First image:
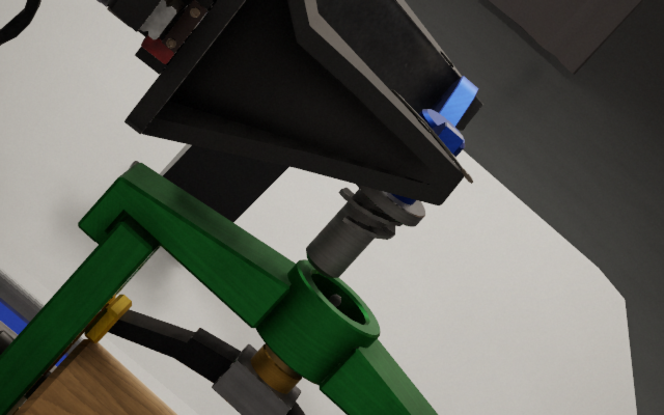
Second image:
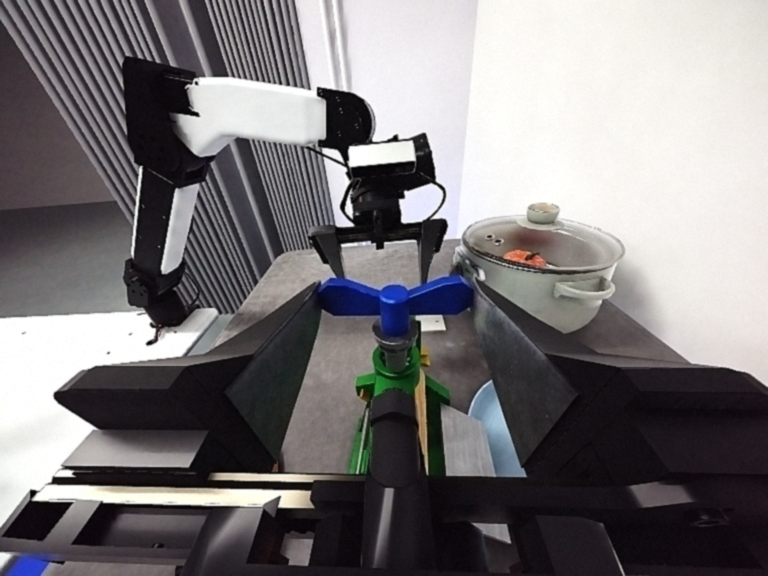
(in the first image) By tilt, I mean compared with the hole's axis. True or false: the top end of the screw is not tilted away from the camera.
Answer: True
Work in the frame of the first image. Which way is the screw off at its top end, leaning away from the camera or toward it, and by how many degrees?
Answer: Toward the camera, 2°
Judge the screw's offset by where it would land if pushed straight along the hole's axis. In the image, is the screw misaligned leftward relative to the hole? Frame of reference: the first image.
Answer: Yes
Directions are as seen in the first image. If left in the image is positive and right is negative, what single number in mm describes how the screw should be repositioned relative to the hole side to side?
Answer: -9.9 mm
